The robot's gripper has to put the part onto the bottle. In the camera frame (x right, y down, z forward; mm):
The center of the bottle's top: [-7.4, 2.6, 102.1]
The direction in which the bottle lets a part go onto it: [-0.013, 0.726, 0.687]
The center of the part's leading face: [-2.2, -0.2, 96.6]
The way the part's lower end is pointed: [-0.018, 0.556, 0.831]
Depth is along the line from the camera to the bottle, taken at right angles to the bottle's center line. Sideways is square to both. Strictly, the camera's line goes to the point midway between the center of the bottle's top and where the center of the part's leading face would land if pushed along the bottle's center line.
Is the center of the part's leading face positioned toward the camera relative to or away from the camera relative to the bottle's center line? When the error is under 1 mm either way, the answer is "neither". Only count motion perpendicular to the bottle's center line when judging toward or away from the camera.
Toward

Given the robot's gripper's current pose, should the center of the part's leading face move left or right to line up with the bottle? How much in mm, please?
Left, 5.0 mm

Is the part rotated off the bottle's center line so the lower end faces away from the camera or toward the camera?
Away
